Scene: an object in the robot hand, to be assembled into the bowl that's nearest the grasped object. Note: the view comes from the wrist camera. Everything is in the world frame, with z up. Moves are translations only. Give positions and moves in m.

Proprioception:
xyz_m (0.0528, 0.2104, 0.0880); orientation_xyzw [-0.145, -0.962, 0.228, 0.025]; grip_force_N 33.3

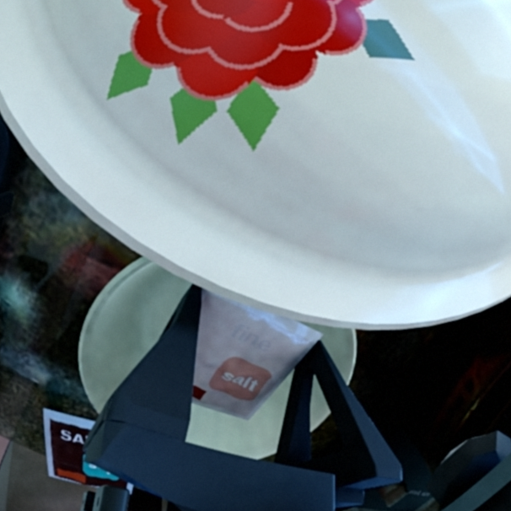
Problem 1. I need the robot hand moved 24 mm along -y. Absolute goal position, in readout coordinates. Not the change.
(0.0528, 0.1864, 0.0880)
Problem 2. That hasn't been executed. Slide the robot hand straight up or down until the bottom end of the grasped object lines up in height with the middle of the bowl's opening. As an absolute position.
(0.0528, 0.2104, 0.0763)
